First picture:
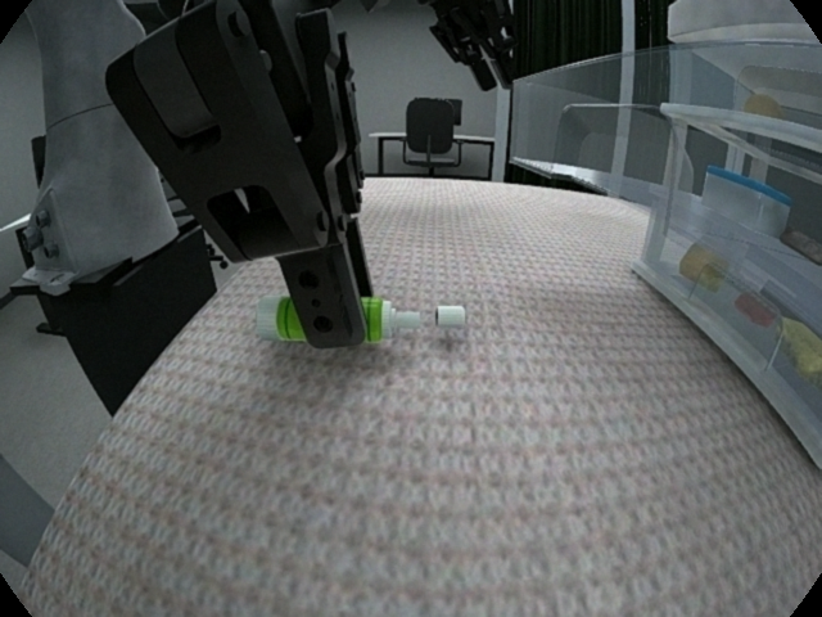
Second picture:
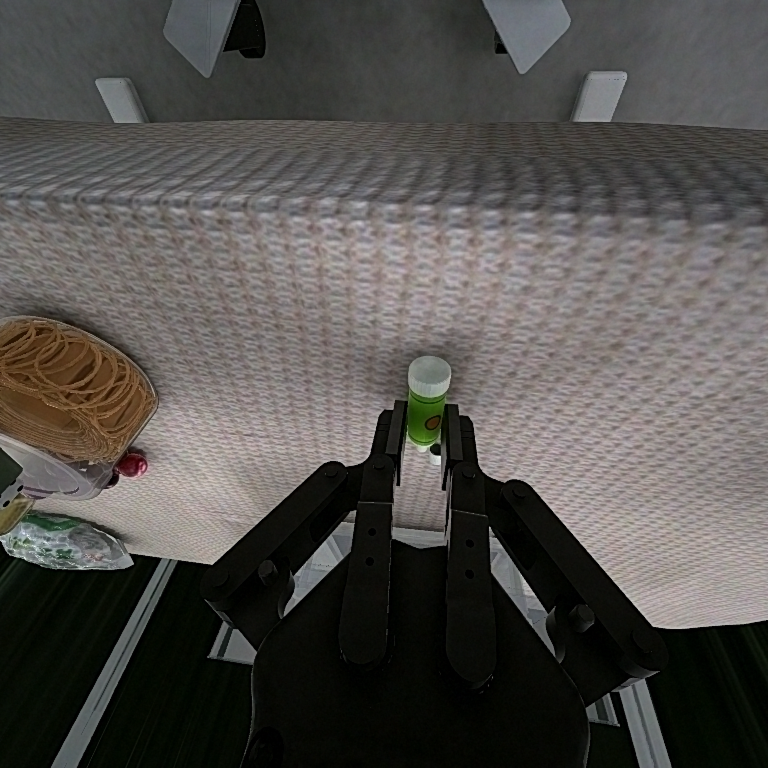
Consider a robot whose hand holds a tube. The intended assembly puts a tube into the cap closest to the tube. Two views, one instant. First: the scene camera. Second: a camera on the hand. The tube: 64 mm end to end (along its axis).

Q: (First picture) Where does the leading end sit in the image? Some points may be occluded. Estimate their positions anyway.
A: [419, 320]
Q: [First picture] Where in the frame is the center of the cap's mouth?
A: [436, 317]
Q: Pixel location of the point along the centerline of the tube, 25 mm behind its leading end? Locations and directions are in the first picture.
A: [355, 319]
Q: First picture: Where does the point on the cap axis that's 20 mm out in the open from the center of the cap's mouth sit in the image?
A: [389, 316]
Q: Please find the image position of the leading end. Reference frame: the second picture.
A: [421, 447]
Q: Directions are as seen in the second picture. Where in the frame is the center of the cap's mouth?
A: [437, 449]
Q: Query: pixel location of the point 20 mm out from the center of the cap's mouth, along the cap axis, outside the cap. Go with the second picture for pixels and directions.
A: [440, 430]
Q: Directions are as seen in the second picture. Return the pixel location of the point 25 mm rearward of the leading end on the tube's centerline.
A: [424, 421]
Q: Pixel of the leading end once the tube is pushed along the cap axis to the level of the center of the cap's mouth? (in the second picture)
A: [421, 454]
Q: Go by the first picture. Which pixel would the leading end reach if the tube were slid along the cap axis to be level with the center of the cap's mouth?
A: [439, 320]
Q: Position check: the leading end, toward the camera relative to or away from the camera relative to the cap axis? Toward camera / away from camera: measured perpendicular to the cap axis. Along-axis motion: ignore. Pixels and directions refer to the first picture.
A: toward
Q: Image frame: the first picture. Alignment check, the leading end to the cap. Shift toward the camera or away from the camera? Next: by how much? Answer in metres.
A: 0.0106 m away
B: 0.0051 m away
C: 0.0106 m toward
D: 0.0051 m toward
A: A
